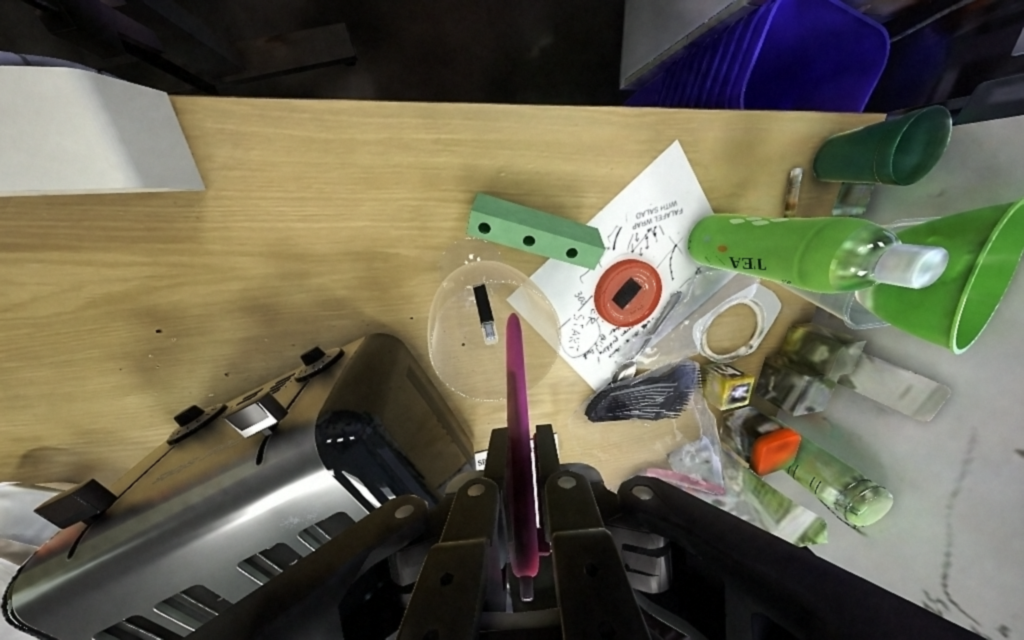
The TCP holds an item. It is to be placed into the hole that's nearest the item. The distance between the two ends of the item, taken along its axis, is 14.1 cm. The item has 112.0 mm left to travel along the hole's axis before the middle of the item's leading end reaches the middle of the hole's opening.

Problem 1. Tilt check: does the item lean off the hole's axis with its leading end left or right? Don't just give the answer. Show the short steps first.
Leading end at (513, 313)
50 mm back along its center line: (516, 371)
If it were straight, that would be at (508, 372)
The difference has a component of 7.9 px right
At about 1.84 px/mm, that's 7.9 / 1.84 = 4.3 mm
Its rear end leans asin(4.3 / 50) = 5° that way, so its leading end points left
Answer: left
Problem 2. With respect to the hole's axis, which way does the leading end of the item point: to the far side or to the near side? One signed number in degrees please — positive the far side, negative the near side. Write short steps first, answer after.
If it were straight, the item would be seen about 40° from end-on
It's seen about 39° from end-on
Its rear end leans 40 - 39 = 1° to the near side, so its leading end points to the far side
Answer: +1
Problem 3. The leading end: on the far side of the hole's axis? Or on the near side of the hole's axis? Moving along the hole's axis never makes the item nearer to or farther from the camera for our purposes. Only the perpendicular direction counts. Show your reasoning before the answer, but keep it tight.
Leading end at (513, 313), hole at (529, 241)
Gap along the axis ≈ 112.0 mm
Pushed straight in, it lands at (520, 238)
Its miss has a component of 2.0 px to the near side
Scale that way ≈ 0.97 px/mm
Offset = 2.0 / 0.97 = 2.1 mm
Answer: near side
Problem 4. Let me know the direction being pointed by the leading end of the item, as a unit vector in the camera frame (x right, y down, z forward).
[-0.03, -0.65, 0.76]
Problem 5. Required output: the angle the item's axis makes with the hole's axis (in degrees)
5
